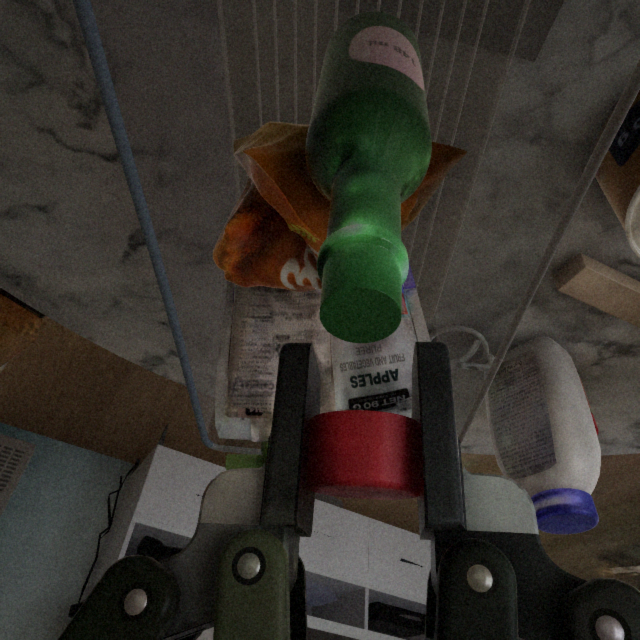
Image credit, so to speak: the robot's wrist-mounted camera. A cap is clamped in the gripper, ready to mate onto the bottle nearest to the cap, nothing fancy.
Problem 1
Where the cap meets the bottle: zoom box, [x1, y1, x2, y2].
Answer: [200, 240, 560, 600]
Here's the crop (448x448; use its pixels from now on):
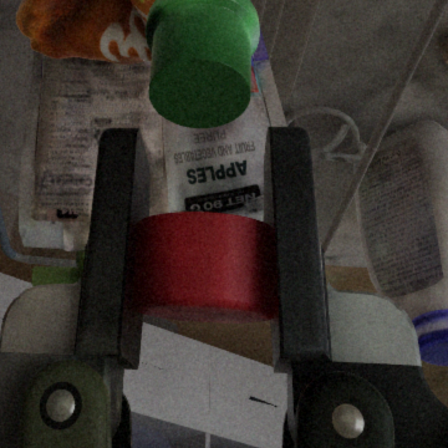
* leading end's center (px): [204, 229]
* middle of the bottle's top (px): [199, 96]
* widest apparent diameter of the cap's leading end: 139 px
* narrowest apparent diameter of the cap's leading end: 34 px
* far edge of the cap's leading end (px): [203, 245]
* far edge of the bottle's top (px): [198, 129]
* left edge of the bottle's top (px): [147, 94]
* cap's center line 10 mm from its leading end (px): [202, 289]
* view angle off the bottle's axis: 46.9 deg
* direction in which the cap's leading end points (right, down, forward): [0.07, -0.90, 0.43]
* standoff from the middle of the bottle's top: 30.9 mm
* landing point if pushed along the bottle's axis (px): [208, 99]
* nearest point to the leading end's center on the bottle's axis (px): [193, 226]
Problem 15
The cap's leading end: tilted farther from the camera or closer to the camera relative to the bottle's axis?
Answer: closer
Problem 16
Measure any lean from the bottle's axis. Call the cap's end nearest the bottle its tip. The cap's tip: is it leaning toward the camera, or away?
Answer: toward
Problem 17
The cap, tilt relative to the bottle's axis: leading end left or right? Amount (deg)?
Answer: 0.4 deg left
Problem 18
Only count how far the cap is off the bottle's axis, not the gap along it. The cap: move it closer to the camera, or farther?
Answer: Closer
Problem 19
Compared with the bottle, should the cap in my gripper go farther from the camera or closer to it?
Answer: It should go closer to the camera.
